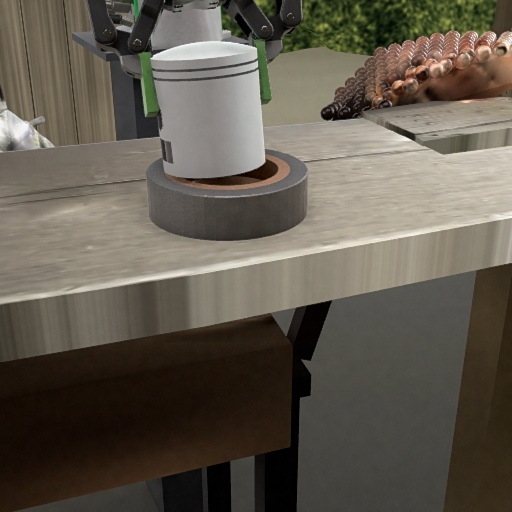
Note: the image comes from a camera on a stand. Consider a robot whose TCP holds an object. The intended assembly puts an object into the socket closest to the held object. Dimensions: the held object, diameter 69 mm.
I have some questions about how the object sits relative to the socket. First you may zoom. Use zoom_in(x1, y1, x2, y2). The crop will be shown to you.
zoom_in(30, 0, 280, 250)
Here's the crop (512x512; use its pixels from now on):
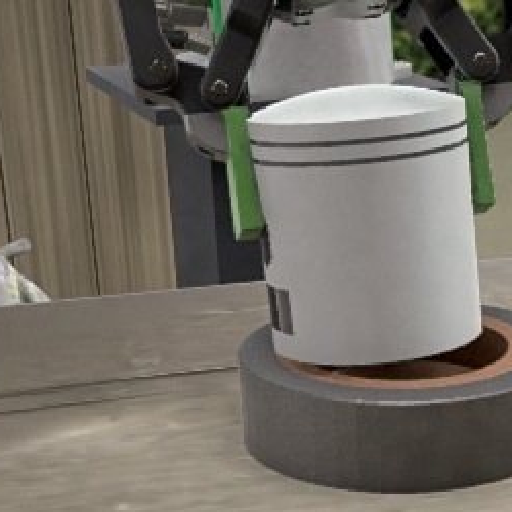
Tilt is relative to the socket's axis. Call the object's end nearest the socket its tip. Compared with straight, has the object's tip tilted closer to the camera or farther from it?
Closer to the camera.
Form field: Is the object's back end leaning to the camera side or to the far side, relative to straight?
The back end leans 4° to the far side.
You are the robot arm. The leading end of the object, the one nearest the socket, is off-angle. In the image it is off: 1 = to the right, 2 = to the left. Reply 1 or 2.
1
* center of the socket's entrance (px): [404, 345]
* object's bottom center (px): [378, 336]
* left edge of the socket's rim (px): [299, 347]
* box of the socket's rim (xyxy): [299, 314, 508, 380]
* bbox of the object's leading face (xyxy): [274, 311, 481, 364]
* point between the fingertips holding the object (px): [370, 242]
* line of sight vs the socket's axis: 72°
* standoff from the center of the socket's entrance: 3 mm
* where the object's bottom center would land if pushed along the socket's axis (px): [378, 346]
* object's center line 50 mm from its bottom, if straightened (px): [374, 185]
